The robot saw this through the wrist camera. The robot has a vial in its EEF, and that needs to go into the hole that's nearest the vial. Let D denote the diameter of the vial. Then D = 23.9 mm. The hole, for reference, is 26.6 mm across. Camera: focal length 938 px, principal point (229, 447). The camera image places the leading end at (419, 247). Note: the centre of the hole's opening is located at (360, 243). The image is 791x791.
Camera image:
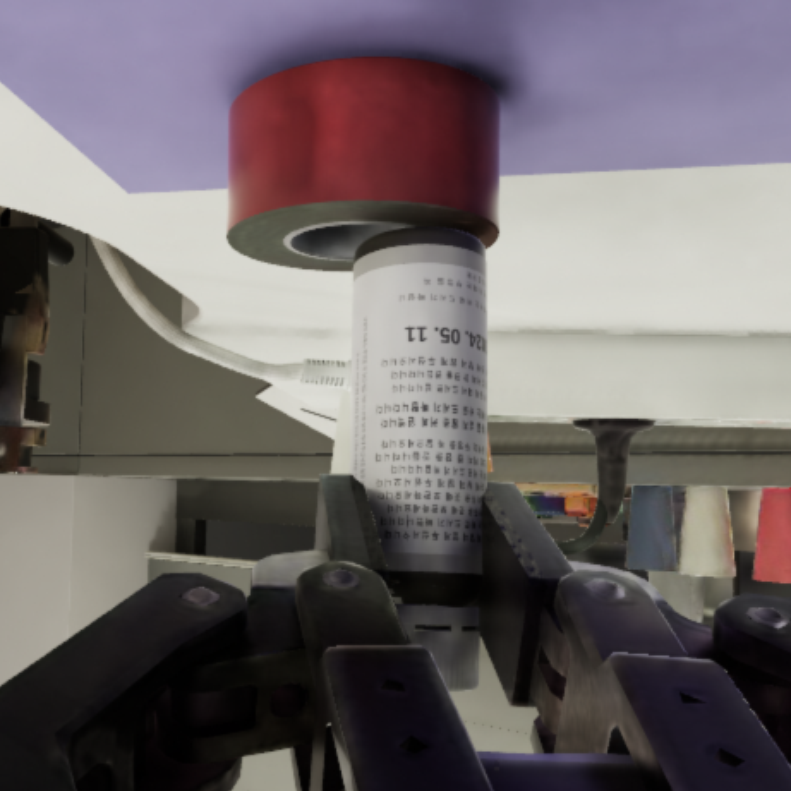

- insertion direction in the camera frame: [0.03, -1.00, 0.04]
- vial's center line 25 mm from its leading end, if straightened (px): (416, 383)
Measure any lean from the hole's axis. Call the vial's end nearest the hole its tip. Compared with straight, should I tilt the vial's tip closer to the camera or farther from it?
Closer to the camera.
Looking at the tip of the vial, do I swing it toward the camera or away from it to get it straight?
Toward
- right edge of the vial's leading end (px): (485, 246)
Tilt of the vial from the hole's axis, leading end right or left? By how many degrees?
left, 0.4°
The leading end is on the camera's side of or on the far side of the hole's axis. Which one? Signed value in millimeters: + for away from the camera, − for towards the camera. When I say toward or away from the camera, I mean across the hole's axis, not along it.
-7.8
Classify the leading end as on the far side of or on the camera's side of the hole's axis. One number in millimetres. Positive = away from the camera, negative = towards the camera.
-7.8
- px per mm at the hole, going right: 5.2
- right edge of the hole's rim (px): (431, 241)
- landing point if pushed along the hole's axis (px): (419, 231)
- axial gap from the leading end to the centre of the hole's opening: 3.1 mm
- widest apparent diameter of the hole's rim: 139 px
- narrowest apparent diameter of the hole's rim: 35 px
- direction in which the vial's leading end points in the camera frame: [0.04, -0.99, 0.14]
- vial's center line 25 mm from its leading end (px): (418, 381)
